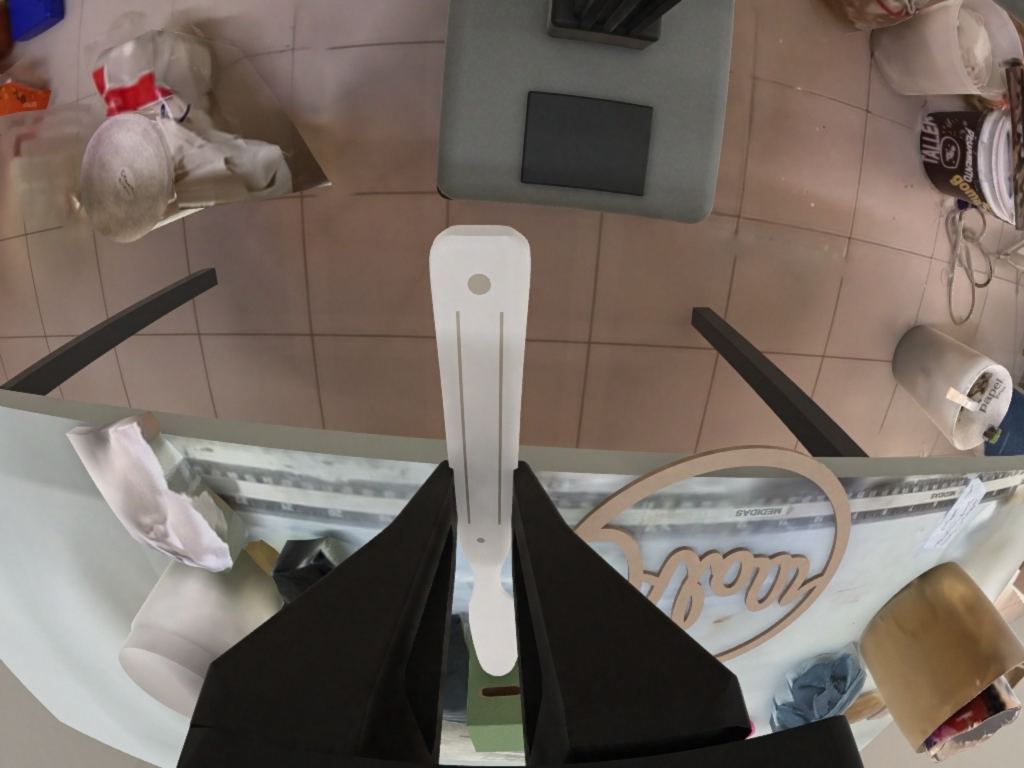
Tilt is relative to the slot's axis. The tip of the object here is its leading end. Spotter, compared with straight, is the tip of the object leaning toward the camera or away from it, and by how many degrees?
Away from the camera, 14°
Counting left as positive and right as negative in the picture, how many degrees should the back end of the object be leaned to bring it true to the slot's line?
4°
